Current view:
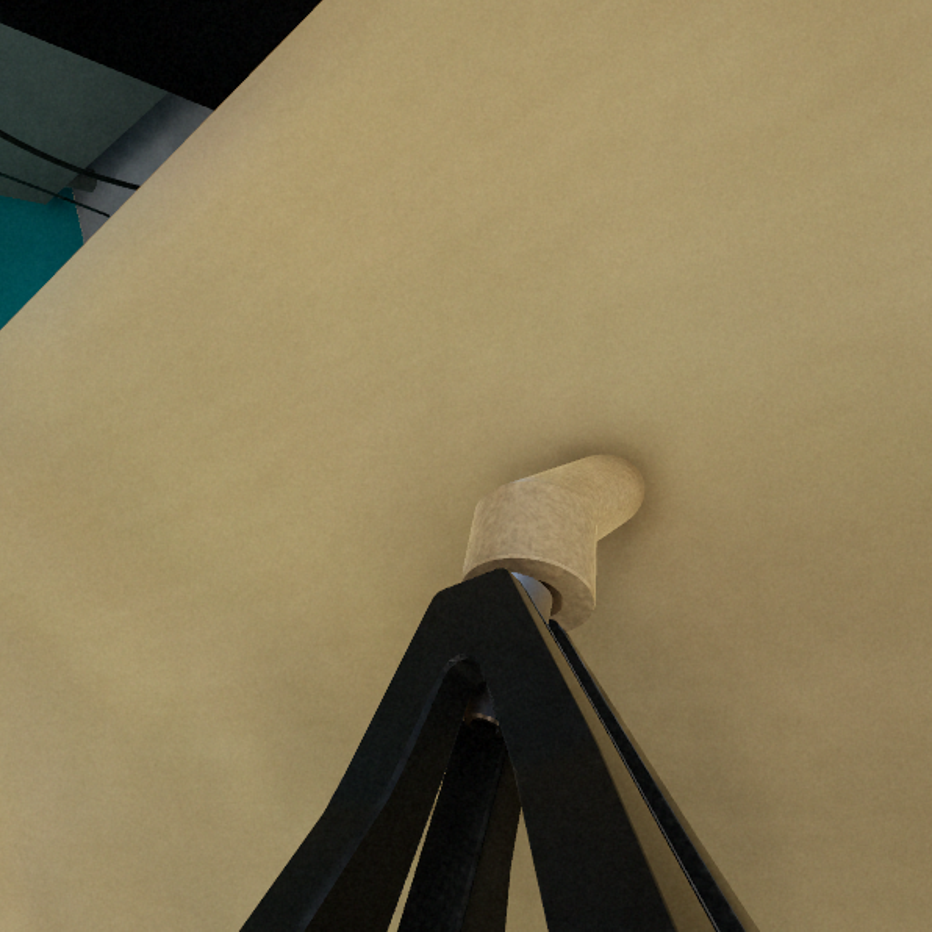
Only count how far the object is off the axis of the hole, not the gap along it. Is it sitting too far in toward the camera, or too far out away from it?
Too far in toward the camera
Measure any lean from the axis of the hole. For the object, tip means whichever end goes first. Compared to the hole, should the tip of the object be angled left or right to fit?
Left.
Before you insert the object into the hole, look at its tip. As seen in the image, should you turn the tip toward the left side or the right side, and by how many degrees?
The left side, 6 degrees
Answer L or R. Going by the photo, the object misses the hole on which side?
L
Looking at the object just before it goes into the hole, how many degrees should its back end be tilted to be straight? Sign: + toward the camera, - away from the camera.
+3°
